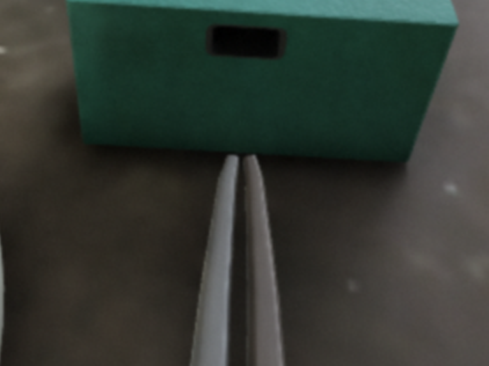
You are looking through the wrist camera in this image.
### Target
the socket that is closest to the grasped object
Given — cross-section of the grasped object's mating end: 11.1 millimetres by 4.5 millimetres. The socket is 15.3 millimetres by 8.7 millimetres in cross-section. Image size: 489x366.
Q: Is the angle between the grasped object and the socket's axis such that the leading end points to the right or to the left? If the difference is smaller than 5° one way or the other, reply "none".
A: none

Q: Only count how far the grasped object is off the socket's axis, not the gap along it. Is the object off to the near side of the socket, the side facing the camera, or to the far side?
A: far
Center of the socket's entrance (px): (245, 42)
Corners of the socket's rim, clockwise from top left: (211, 25), (283, 29), (279, 58), (209, 54)
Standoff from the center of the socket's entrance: 25.2 mm
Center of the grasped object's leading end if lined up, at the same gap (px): (244, 142)
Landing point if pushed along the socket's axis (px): (243, 57)
